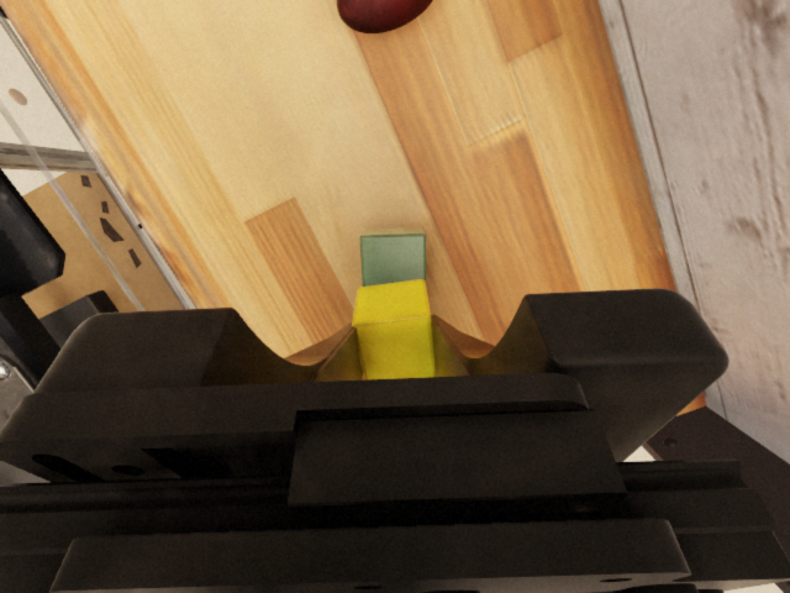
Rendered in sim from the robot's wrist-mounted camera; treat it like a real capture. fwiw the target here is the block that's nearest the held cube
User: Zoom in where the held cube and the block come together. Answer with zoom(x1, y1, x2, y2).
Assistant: zoom(240, 210, 470, 440)
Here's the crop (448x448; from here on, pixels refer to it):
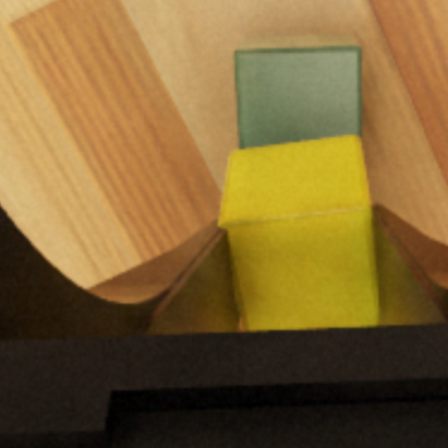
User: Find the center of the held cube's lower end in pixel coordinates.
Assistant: (303, 199)
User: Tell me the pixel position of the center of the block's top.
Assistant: (301, 174)
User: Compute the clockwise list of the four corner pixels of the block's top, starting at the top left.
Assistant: (232, 49), (362, 45), (364, 287), (245, 291)
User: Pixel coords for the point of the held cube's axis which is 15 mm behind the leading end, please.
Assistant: (303, 237)
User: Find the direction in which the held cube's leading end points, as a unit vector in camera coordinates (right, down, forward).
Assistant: [-0.01, -0.49, 0.87]
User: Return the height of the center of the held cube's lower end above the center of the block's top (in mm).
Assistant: 14.8
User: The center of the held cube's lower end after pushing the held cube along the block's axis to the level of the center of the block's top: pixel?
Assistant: (302, 180)
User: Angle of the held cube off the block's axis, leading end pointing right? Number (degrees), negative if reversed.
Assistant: 0.8
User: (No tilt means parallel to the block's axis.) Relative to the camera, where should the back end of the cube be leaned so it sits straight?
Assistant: Toward the camera
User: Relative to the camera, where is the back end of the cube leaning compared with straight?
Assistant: Away from the camera
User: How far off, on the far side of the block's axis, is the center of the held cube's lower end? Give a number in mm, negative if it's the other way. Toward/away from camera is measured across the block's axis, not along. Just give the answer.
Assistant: 1.6
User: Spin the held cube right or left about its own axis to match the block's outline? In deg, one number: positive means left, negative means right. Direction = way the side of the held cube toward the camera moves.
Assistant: -6.5
